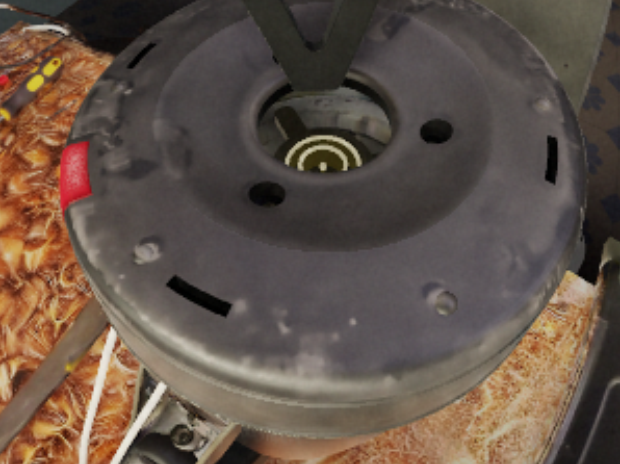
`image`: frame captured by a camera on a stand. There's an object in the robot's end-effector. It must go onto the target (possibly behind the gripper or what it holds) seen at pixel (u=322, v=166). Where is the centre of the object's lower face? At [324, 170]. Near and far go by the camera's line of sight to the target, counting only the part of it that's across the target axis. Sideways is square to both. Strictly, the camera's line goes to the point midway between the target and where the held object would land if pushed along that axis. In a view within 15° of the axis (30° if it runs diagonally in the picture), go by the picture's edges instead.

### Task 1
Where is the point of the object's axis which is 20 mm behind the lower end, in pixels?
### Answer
[324, 122]
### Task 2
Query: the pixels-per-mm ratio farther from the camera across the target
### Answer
2.4
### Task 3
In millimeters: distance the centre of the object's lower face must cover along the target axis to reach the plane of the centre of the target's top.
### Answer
3.3 mm
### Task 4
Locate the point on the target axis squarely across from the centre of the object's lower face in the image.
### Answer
[323, 159]
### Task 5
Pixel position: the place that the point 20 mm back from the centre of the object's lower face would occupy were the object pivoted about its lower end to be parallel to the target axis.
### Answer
[324, 122]
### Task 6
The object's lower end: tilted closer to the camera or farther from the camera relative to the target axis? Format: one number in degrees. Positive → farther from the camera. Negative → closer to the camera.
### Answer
-0.3
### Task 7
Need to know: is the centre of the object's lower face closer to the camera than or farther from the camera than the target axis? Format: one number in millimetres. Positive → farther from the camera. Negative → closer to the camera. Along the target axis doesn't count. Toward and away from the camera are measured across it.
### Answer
-4.8
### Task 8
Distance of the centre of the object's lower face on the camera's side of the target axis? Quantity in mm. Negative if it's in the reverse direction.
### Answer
4.8
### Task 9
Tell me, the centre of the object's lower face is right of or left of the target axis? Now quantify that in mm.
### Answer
0.5 mm right
